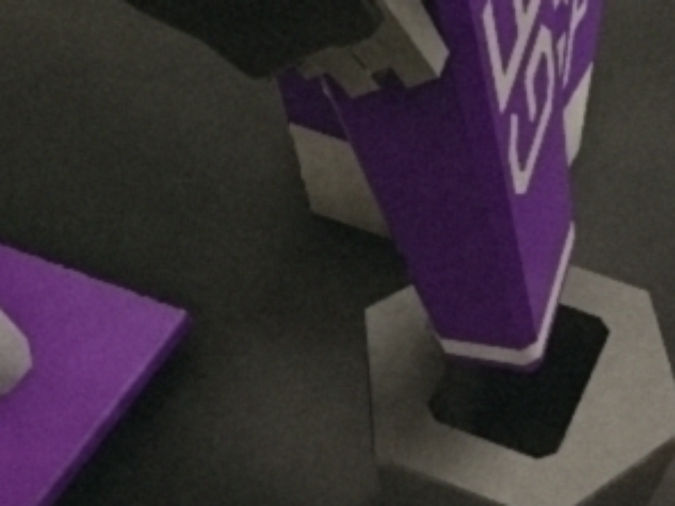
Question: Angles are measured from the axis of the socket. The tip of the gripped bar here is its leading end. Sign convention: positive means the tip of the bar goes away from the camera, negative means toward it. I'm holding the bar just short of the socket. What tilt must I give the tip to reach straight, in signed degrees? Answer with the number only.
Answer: -7.6
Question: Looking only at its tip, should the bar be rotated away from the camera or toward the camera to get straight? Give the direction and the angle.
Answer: Toward the camera, 7.6°
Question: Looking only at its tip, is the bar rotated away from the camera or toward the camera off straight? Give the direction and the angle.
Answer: Away from the camera, 7.6°
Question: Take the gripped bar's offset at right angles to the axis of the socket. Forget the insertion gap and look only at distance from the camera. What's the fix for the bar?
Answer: Move it toward the camera.
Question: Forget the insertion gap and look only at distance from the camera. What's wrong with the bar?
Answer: Too far from the camera.
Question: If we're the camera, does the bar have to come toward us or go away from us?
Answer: toward us
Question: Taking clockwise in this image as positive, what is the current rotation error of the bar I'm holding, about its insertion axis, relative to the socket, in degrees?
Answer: -6.5°
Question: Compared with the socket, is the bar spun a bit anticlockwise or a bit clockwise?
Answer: anticlockwise
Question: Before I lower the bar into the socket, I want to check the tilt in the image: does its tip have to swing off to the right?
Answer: No
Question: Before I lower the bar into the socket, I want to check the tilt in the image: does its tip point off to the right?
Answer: Yes
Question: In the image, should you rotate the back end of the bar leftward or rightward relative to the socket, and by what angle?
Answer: Rightward, 11.6°
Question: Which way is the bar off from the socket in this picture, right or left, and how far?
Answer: Left, 2.2 mm
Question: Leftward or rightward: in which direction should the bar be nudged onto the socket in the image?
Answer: Rightward
